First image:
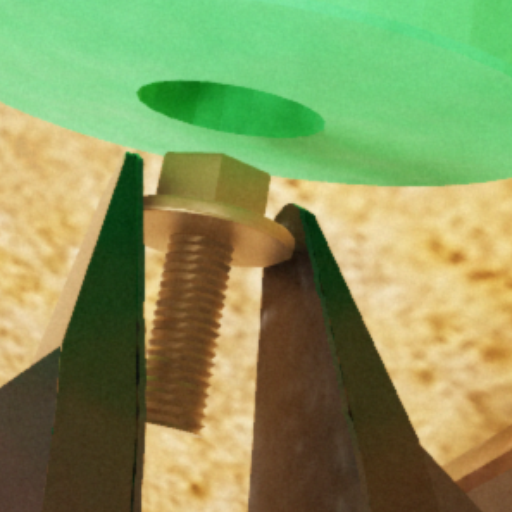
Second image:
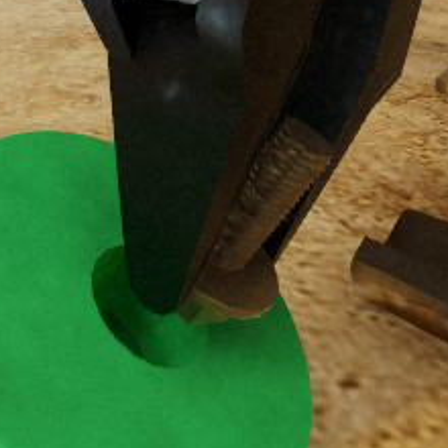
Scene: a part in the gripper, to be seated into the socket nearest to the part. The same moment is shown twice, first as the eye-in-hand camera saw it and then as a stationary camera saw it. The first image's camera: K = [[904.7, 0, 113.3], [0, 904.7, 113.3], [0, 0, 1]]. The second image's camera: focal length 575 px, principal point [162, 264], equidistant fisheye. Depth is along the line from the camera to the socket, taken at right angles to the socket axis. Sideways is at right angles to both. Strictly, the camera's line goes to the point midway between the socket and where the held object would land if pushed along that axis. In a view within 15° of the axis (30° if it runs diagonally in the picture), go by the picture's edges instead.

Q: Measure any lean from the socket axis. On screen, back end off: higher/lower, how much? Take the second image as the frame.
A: Higher, 8.9°
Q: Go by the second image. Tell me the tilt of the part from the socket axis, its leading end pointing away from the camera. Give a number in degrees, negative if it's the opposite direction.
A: 1.0
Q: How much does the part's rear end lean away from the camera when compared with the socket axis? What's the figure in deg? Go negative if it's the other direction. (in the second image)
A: -1.0
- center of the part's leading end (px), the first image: [214, 170]
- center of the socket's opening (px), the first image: [229, 111]
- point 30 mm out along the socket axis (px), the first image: [179, 390]
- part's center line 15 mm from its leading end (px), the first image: [189, 304]
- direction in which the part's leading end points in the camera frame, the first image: [0.21, -0.90, 0.37]
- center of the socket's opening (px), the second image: [153, 304]
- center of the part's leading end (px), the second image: [188, 290]
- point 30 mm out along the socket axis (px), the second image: [303, 172]
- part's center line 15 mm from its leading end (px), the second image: [249, 214]
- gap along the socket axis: 7 mm
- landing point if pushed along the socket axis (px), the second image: [159, 314]
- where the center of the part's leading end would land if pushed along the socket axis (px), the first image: [224, 114]
